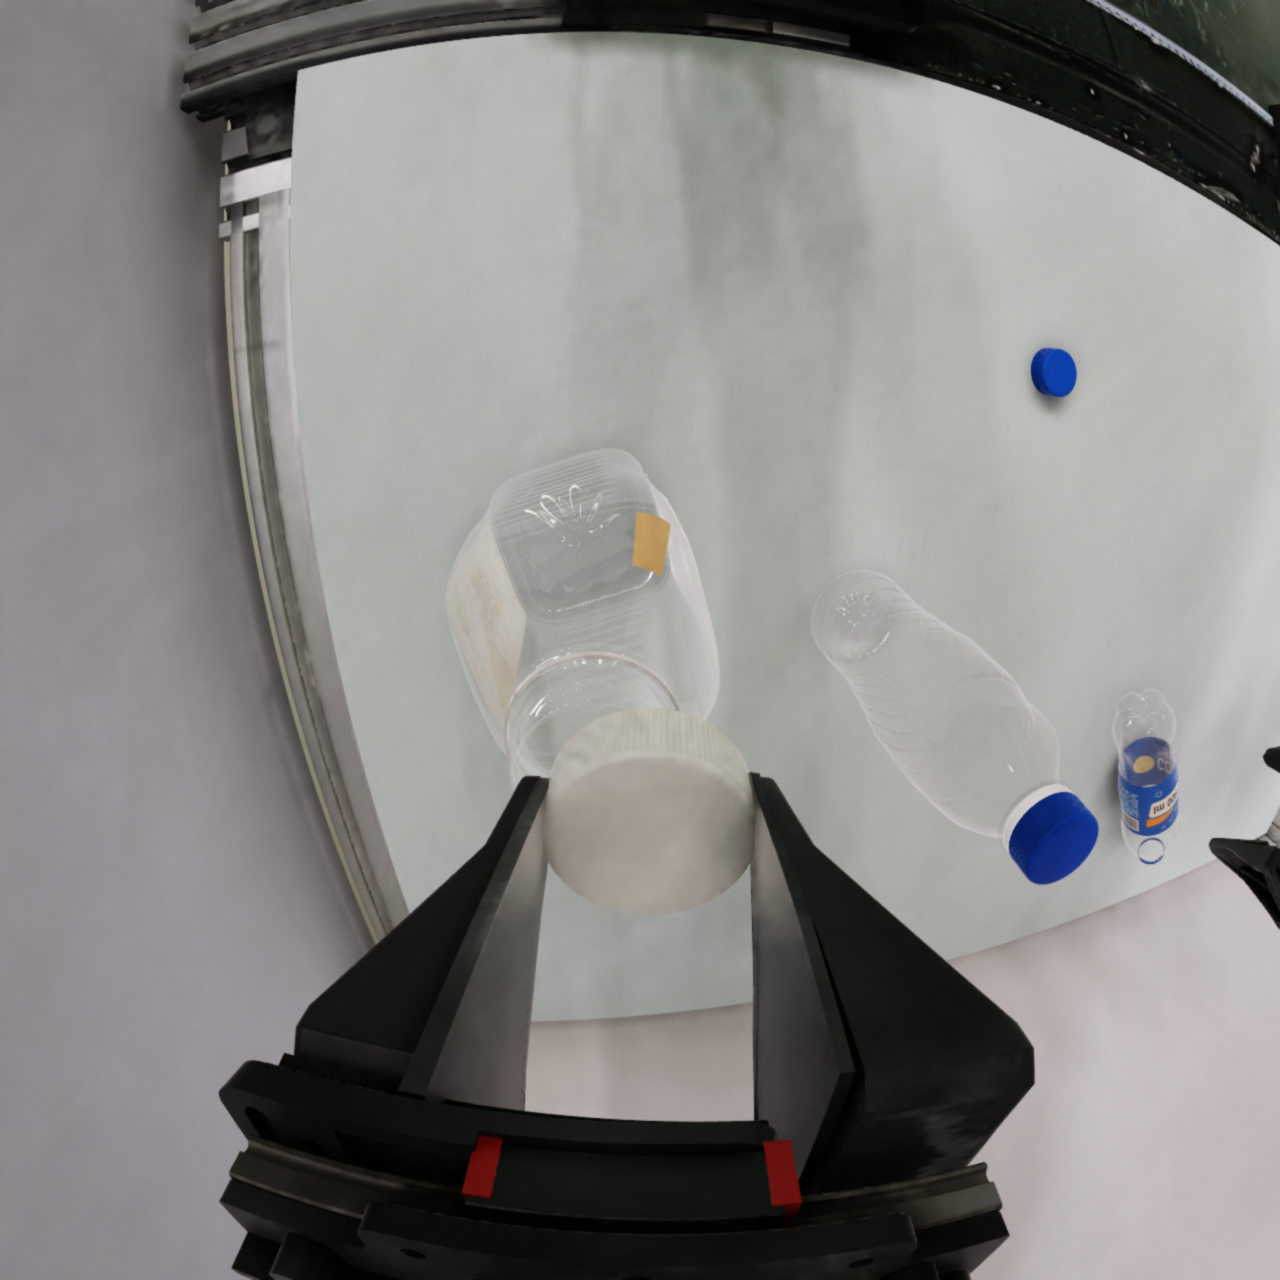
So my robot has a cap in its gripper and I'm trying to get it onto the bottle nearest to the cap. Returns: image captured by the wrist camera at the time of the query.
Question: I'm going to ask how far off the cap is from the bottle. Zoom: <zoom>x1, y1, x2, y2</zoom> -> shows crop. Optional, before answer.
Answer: <zoom>430, 530, 840, 940</zoom>
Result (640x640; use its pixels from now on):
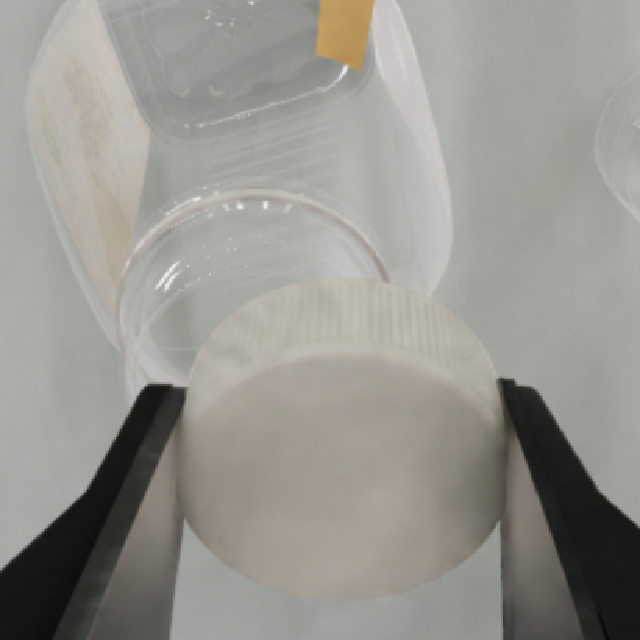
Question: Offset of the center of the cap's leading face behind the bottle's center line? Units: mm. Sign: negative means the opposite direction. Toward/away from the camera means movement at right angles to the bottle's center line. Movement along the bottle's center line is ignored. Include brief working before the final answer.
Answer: Leading end at (343, 414), bottle at (259, 382)
Gap along the axis ≈ 5.7 mm
Pushed straight on, it lands at (338, 390)
Its miss has a component of 18.1 px away from the viewer
Scale that way ≈ 5.76 px/mm
Offset = 18.1 / 5.76 = 3.1 mm
=> +3.1
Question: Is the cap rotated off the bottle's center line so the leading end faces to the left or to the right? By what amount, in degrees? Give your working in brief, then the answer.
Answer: Leading end at (343, 414)
10 mm back along its center line: (342, 460)
If it were straight, that would be at (352, 461)
The difference has a component of 9.4 px to the left
At about 7.87 px/mm, that's 9.4 / 7.87 = 1.2 mm
Its tail end leans asin(1.2 / 10) = 7° that way, so its leading end points to the right
=> Right, 7 degrees
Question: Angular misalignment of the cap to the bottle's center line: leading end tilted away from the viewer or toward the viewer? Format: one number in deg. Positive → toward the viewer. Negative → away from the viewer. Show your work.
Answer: If it were straight, the cap would be seen about 38° from end-on
It's seen about 37° from end-on
Its tail end leans 38 - 37 = 1° toward the viewer, so its leading end points away from the viewer
=> -1
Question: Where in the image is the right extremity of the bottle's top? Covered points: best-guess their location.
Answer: (393, 364)
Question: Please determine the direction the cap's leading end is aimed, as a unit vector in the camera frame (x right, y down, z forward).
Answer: [0.02, -0.38, 0.92]
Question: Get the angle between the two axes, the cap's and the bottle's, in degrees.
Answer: 7 degrees
